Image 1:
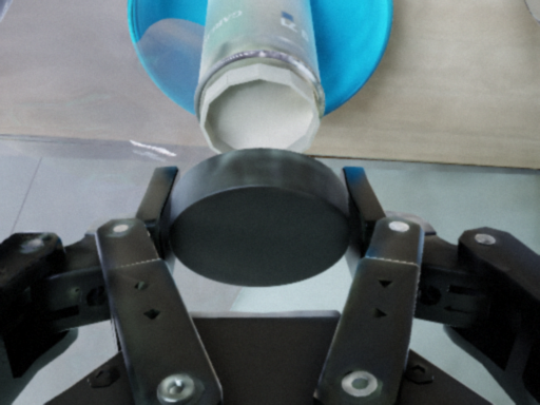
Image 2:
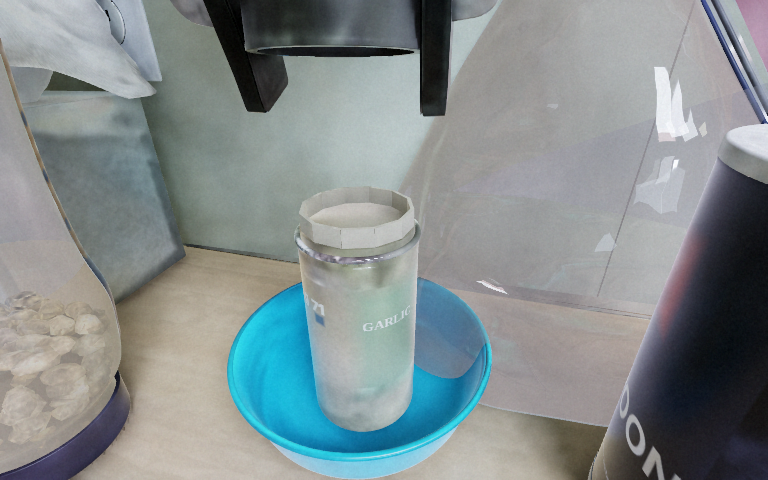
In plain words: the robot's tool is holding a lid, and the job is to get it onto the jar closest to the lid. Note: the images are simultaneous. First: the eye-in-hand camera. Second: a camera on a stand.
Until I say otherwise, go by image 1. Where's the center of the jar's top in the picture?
x=259, y=125
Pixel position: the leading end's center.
x=259, y=207
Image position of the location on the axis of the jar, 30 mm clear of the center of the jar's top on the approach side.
x=260, y=184
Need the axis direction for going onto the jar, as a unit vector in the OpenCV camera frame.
[-0.02, -0.74, 0.67]
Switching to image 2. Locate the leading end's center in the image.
x=337, y=52
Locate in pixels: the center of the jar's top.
x=357, y=205
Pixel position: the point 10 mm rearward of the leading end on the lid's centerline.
x=335, y=12
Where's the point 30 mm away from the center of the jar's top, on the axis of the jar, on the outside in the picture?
x=353, y=124
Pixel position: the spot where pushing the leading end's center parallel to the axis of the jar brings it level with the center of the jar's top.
x=347, y=220
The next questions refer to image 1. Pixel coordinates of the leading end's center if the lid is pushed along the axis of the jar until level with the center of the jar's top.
x=258, y=94
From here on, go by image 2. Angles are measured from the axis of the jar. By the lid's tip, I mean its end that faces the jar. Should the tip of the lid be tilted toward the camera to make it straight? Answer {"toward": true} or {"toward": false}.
{"toward": false}
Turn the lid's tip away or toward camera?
away
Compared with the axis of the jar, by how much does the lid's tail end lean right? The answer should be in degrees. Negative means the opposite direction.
1
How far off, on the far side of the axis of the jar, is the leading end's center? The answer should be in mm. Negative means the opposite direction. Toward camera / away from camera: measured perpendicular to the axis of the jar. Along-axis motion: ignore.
-14
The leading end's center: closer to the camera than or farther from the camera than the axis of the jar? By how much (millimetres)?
14 mm closer
